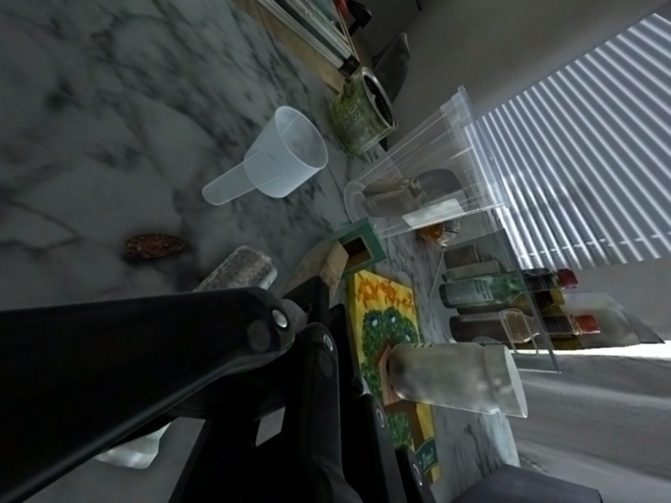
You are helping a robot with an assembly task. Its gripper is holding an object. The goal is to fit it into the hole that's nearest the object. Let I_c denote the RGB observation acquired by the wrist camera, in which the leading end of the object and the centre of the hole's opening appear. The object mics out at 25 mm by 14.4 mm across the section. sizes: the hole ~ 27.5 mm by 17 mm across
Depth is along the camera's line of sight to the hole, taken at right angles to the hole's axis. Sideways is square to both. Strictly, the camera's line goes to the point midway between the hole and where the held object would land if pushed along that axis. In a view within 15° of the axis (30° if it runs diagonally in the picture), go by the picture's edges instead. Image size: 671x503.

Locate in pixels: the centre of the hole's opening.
(348, 256)
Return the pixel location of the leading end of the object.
(327, 253)
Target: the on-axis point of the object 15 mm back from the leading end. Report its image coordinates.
(320, 267)
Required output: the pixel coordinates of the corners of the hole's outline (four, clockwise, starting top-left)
(324, 254), (360, 236), (371, 258), (336, 275)
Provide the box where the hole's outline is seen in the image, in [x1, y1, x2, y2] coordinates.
[324, 236, 371, 275]
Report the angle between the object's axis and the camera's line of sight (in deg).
40.3°
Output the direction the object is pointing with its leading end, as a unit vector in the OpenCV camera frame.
[0.27, -0.57, 0.78]
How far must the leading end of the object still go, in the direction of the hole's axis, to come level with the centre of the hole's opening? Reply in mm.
8.6 mm
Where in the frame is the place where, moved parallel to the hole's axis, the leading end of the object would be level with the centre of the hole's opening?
(330, 249)
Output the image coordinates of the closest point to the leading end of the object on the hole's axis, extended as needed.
(346, 260)
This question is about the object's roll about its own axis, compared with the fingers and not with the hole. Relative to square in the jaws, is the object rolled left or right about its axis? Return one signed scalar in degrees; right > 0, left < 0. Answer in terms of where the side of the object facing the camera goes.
-0.5
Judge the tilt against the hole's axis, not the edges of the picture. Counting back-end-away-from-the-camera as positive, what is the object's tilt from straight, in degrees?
21.5 degrees
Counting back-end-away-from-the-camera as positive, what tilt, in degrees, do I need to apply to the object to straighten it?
-21.5 degrees
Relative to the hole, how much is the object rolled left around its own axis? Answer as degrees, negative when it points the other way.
+1.1
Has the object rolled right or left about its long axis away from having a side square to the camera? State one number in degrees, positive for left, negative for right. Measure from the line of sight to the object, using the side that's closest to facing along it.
-32.0
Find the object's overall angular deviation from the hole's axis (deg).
21.5°
